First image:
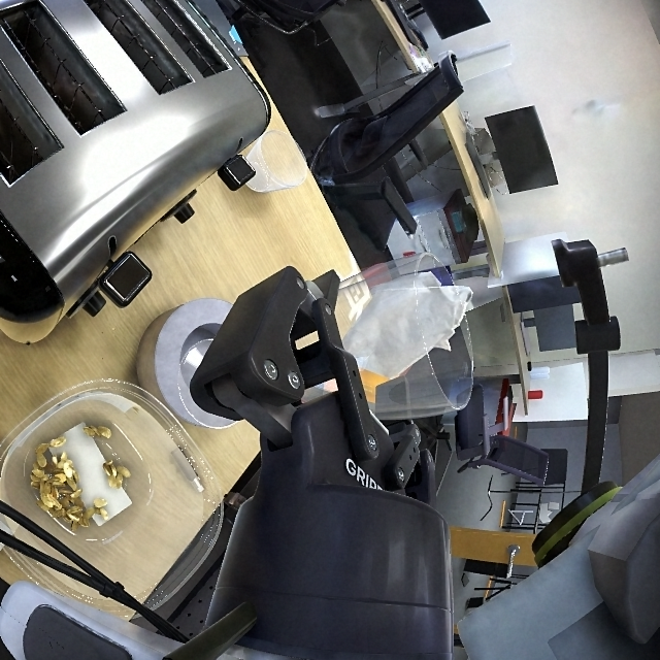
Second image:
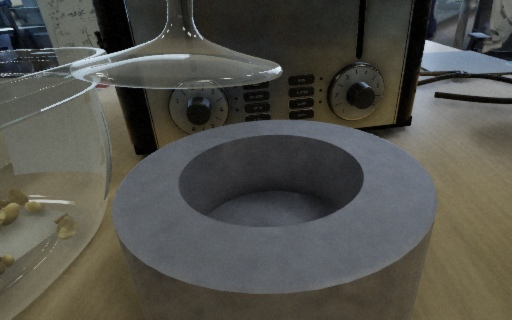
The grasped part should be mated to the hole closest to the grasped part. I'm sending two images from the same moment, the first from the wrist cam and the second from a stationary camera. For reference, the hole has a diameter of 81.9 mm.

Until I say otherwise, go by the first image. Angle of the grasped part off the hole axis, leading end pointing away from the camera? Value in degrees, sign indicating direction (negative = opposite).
-1

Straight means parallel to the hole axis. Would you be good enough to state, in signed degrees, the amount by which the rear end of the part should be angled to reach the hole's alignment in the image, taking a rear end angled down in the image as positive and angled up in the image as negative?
+7°

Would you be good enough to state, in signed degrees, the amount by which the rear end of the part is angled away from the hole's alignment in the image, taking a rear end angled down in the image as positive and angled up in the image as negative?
-7°

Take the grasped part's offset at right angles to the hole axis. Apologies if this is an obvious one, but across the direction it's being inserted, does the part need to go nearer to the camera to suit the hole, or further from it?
further

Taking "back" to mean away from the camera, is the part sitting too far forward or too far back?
too far forward
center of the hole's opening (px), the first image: (215, 362)
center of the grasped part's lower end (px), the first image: (217, 383)
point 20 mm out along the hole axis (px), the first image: (225, 361)
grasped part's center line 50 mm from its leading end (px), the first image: (251, 376)
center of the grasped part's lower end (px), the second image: (183, 71)
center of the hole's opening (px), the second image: (269, 169)
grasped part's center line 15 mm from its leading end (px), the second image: (181, 31)
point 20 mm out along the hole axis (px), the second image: (267, 128)
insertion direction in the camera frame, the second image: [0.06, 0.89, 0.45]
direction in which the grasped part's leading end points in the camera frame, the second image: [-0.03, 0.92, 0.39]
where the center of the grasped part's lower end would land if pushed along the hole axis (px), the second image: (199, 169)
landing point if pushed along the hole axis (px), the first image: (194, 383)
